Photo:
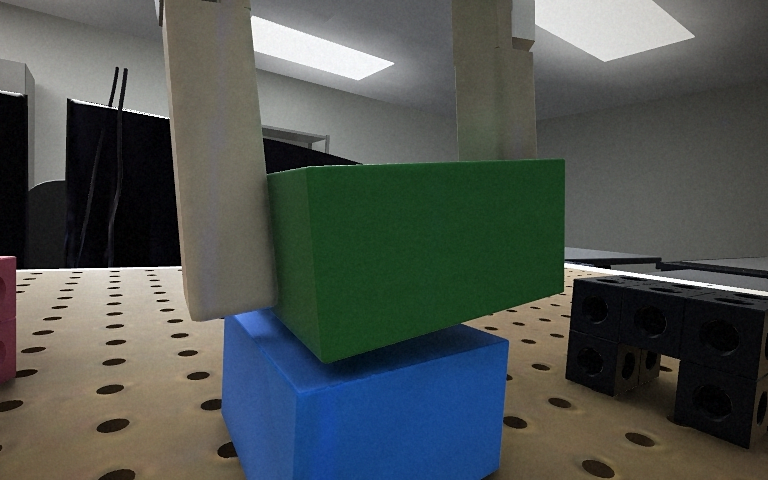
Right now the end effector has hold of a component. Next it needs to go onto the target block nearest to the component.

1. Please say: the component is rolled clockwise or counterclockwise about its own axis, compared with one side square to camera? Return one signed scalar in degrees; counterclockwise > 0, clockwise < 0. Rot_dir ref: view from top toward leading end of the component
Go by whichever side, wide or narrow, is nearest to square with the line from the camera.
30
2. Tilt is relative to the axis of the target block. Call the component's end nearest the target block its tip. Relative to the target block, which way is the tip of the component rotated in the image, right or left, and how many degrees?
Right, 7 degrees
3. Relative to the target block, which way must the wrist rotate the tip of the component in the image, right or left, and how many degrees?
Left, 7 degrees
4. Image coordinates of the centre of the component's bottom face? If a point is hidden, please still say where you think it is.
(391, 290)
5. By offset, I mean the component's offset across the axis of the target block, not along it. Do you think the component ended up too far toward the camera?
No
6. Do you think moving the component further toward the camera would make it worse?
No
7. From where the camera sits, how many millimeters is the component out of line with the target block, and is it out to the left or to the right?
10.1 mm, to the right
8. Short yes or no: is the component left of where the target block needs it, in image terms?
No
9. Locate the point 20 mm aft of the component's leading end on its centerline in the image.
(387, 213)
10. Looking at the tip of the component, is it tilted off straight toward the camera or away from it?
Away
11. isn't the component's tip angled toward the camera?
no
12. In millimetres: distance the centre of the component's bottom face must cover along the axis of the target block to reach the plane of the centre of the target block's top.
8.5 mm
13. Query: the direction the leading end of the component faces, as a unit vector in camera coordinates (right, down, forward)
[0.06, 0.99, 0.14]
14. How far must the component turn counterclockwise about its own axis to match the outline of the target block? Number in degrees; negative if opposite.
5
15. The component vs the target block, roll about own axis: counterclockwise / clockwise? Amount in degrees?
5° clockwise
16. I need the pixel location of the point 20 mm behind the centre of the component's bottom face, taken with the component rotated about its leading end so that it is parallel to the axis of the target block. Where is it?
(396, 213)
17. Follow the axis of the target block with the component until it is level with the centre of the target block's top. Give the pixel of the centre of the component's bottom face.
(389, 322)
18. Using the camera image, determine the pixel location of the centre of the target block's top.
(350, 322)
